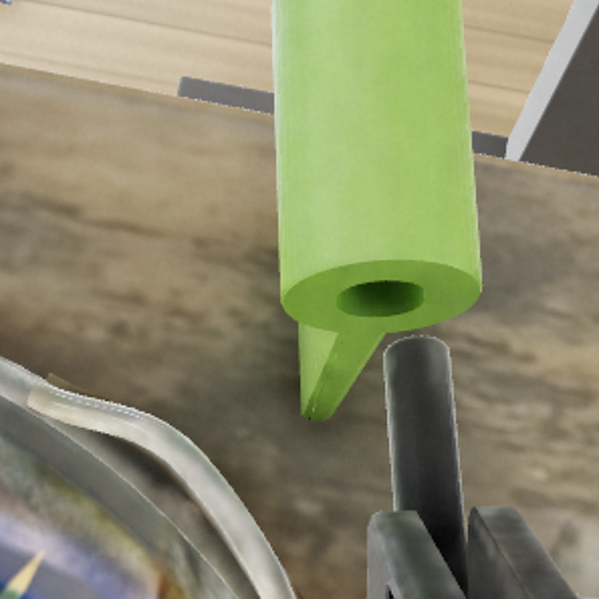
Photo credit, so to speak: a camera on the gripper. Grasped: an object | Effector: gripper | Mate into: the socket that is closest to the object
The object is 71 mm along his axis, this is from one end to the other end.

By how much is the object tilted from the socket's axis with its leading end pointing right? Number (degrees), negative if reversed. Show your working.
Leading end at x=415, y=344
20 mm back along its center line: x=425, y=470
If it were straight, that would be at x=422, y=471
The difference has a component of 2.4 px right
At about 6.81 px/mm, that's 2.4 / 6.81 = 0.4 mm
Its back end leans asin(0.4 / 20) = 1° that way, so its leading end points left
Answer: -1
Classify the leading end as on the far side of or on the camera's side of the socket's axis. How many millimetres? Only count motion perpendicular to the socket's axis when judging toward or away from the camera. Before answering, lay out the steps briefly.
Leading end at x=415, y=344, socket at x=380, y=299
Gap along the axis ≈ 8.8 mm
Pushed straight in, it lands at x=412, y=290
Its miss has a component of 6.5 px towards the camera
Scale that way ≈ 2.4 px/mm
Offset = 6.5 / 2.4 = 2.7 mm
Answer: 2.7 mm to the camera's side
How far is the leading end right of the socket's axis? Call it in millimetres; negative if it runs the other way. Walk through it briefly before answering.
Leading end at x=415, y=344, socket at x=380, y=299
Gap along the axis ≈ 8.8 mm
Pushed straight in, it lands at x=412, y=290
Its miss has a component of 31.7 px right
Scale that way ≈ 6.49 px/mm
Offset = 31.7 / 6.49 = 4.9 mm
Answer: 4.9
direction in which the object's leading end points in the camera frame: [-0.04, -0.97, 0.26]
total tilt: 2°
